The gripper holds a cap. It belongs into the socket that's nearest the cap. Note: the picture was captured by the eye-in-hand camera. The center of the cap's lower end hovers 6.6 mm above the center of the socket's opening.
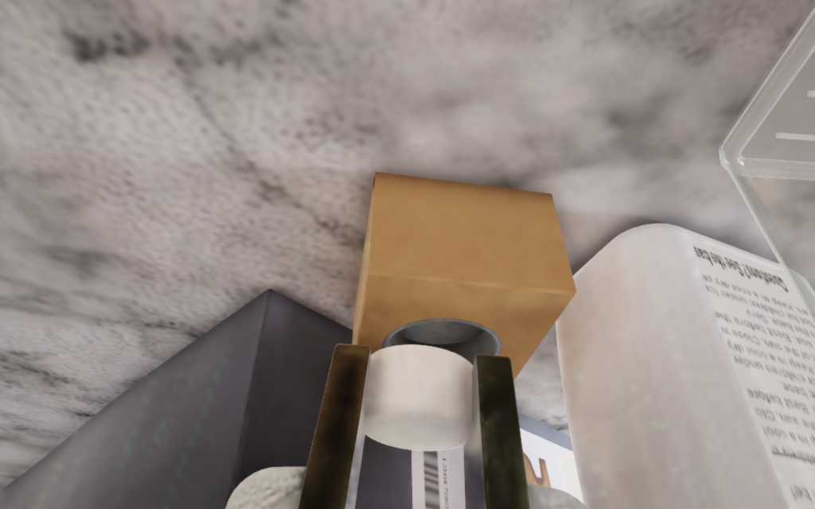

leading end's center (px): [420, 371]
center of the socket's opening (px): [442, 349]
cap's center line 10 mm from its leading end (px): [417, 414]
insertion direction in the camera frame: [0.01, -0.77, 0.64]
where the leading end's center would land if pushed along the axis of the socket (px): [420, 345]
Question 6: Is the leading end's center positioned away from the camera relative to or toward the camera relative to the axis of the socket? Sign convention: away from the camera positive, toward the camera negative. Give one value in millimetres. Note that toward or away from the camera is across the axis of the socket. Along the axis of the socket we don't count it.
-2
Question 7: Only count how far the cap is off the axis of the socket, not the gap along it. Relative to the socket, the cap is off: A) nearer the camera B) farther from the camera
A
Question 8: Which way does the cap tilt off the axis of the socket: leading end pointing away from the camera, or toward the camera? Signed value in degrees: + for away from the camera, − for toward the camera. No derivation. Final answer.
0.0
